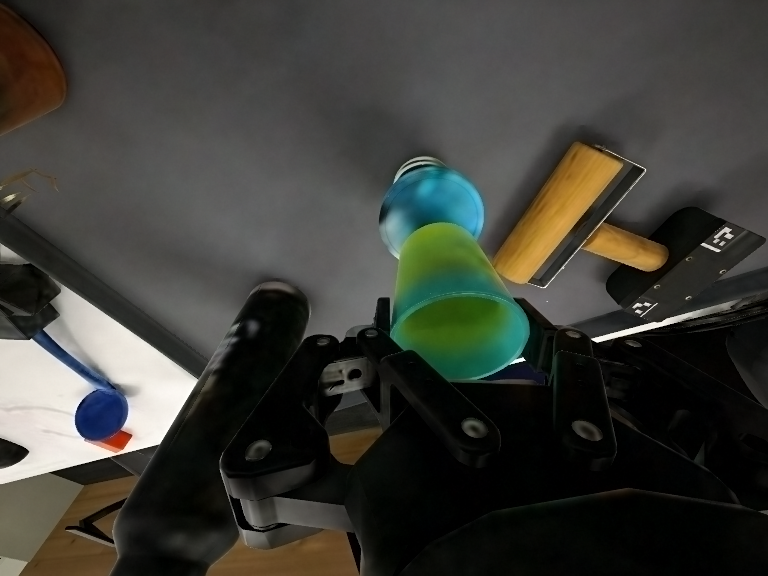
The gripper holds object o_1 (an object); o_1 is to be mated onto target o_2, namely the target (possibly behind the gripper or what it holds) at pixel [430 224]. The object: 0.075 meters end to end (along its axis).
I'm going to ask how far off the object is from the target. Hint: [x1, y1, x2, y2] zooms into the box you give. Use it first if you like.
[290, 90, 600, 400]
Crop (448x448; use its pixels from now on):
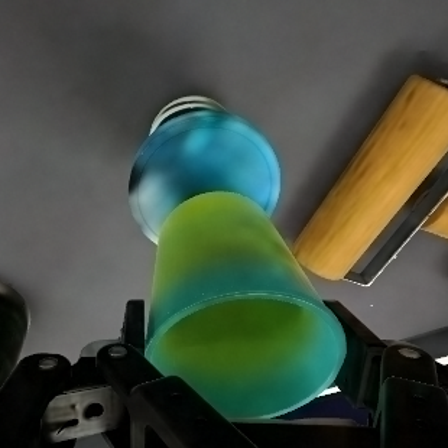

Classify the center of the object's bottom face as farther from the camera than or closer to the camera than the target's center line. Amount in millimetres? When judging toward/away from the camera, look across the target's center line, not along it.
Farther, 14.4 mm

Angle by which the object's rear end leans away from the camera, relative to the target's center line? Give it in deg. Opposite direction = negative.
+2.2

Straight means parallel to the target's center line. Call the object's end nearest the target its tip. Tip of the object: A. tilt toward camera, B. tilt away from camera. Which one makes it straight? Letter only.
B

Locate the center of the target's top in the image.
x=203, y=194

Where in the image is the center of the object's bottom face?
x=213, y=239

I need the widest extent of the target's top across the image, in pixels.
155 px

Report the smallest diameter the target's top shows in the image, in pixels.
137 px

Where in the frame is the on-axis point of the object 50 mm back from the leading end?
x=230, y=314

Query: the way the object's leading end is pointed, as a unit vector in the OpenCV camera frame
[0.02, -0.64, 0.77]

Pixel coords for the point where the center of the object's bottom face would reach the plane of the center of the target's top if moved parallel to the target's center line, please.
x=209, y=220

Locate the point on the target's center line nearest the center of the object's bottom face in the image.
x=207, y=213

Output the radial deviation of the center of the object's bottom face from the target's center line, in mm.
14.4 mm
